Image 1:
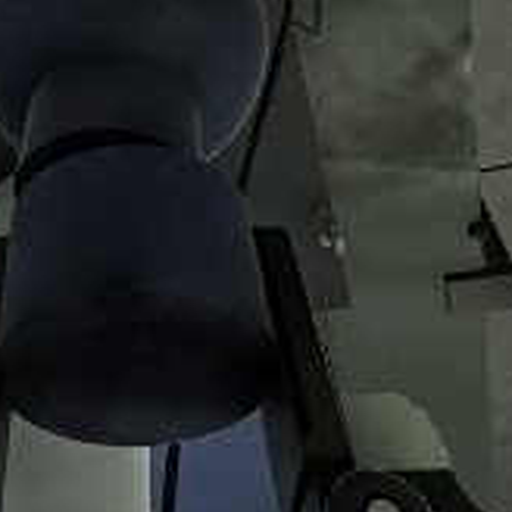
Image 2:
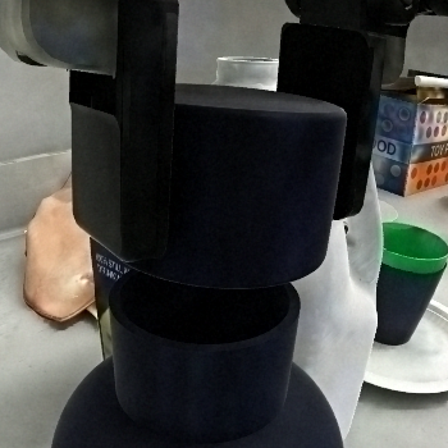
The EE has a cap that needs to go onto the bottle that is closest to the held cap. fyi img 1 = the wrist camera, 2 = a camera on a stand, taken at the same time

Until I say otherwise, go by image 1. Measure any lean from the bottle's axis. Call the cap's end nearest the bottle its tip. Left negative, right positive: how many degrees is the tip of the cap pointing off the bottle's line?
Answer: -3.3°
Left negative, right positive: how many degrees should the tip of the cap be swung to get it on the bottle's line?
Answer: 3.3°
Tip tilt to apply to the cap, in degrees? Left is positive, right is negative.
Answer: -3.3°
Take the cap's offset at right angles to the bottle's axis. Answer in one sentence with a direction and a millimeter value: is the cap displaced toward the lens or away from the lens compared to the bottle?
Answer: It is displaced 3 mm toward the lens.
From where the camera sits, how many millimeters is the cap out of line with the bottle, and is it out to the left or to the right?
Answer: 4 mm, to the right
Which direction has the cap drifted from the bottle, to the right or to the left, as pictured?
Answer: It has drifted to the right.
